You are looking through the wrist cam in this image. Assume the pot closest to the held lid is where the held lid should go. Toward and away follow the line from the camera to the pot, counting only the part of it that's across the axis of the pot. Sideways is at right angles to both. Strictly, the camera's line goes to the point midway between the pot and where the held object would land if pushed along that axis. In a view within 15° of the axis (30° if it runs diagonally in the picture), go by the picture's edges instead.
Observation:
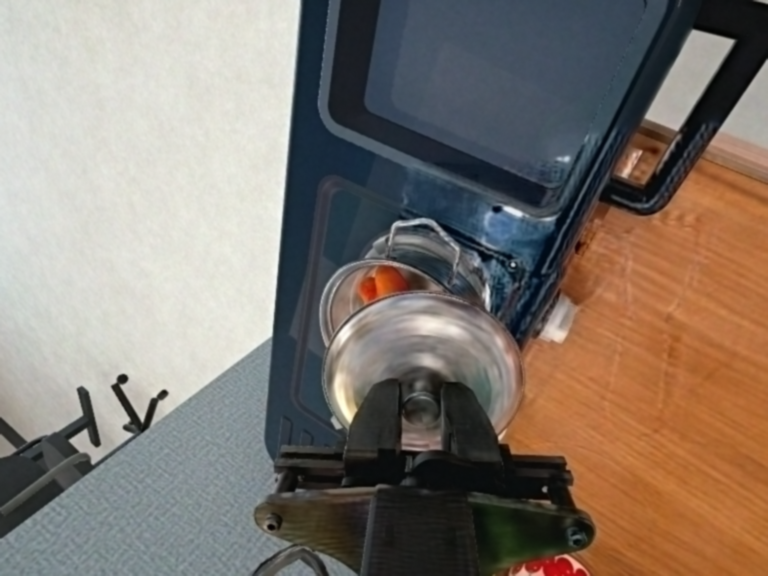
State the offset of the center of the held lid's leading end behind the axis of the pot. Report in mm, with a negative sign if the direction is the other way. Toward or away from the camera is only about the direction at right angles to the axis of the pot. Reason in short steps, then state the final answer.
Leading end at (421, 381), pot at (394, 344)
Gap along the axis ≈ 21.2 mm
Pushed straight in, it lands at (439, 356)
Its miss has a component of 19.1 px toward the viewer
Scale that way ≈ 1.38 px/mm
Offset = 19.1 / 1.38 = 13.8 mm
=> -13.8

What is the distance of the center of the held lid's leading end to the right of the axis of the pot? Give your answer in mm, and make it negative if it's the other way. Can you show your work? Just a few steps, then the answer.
Leading end at (421, 381), pot at (394, 344)
Gap along the axis ≈ 21.2 mm
Pushed straight in, it lands at (439, 356)
Its miss has a component of 41.9 px to the right
Scale that way ≈ 1.92 px/mm
Offset = 41.9 / 1.92 = 21.8 mm
=> 21.8

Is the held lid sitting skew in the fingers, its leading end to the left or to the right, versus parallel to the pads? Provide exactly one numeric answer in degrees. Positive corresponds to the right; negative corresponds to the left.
0

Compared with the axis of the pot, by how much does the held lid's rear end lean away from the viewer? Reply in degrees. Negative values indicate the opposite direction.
-19

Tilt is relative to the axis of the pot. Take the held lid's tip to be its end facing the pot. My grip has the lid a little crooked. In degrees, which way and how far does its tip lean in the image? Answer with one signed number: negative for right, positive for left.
17°

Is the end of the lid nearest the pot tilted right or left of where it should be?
left

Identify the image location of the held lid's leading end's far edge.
(376, 448)

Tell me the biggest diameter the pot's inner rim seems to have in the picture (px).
182 px

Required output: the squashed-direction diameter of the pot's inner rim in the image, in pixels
129 px

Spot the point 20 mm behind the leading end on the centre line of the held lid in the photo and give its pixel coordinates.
(421, 407)

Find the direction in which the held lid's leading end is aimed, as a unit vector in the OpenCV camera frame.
[0.08, -0.37, 0.92]

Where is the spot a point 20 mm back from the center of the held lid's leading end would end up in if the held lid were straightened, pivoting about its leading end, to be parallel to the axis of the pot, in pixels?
(402, 407)
